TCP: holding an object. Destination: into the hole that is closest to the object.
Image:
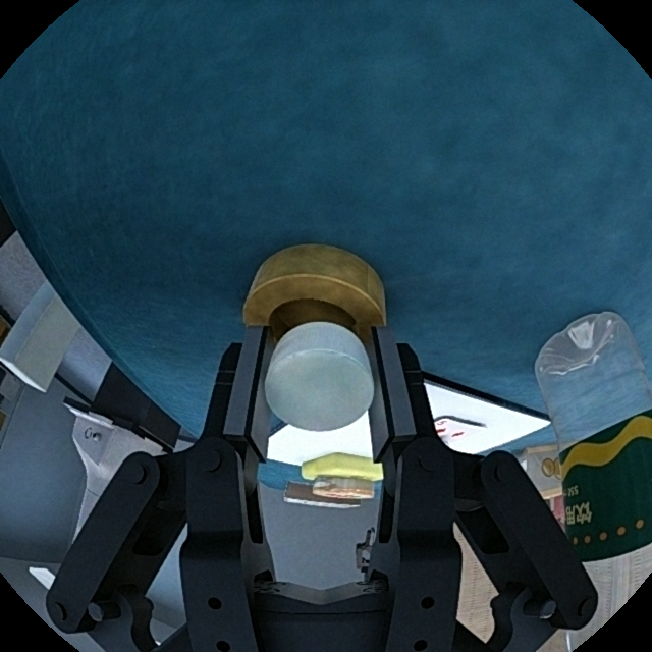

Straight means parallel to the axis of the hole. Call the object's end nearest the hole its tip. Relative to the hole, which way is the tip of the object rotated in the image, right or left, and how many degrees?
Left, 3 degrees
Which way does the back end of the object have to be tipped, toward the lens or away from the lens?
Away from the lens
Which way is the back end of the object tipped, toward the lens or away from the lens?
Toward the lens
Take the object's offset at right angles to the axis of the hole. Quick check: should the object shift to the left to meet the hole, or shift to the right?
It should shift to the left.
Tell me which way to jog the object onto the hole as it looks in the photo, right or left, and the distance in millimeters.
Left, 4.0 millimeters
